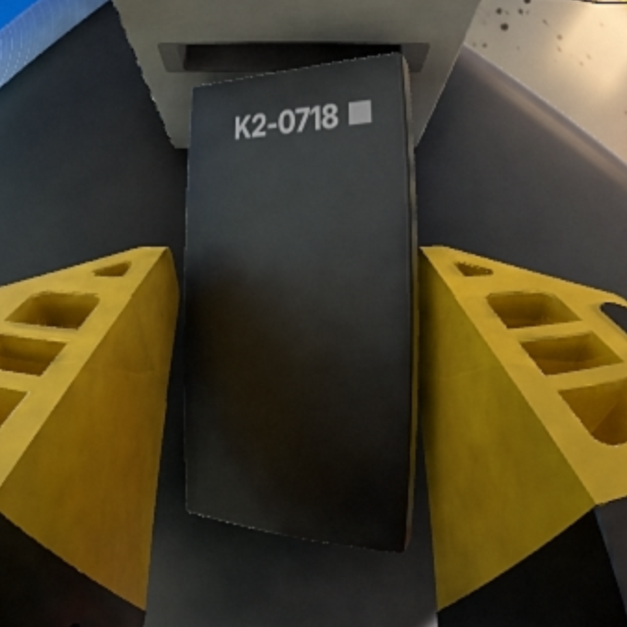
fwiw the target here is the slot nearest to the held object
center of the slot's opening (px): (293, 56)
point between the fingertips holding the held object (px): (293, 271)
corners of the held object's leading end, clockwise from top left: (190, 86), (401, 50), (408, 63), (206, 94)
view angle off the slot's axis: 54°
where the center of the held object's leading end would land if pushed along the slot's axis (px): (293, 49)

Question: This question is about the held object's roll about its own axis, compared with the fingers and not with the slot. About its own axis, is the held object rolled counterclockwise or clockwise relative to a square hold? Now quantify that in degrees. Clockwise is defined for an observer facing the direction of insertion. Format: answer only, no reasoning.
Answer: counterclockwise, 24°

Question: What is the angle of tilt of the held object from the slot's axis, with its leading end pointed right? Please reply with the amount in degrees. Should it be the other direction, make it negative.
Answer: 0

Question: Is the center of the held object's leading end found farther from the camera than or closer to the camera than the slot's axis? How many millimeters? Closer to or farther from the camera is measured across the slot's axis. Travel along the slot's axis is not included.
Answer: closer, 3 mm

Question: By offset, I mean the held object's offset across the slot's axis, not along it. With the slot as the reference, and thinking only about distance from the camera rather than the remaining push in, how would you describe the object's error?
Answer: Closer to the camera than the target

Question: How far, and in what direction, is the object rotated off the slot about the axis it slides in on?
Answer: 24 degrees counterclockwise

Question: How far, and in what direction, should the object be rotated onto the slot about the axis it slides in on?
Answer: 24 degrees clockwise

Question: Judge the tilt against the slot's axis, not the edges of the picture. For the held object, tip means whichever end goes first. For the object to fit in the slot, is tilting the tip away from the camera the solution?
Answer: Yes

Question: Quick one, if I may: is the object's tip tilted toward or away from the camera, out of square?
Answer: Toward
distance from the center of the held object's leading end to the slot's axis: 3 mm
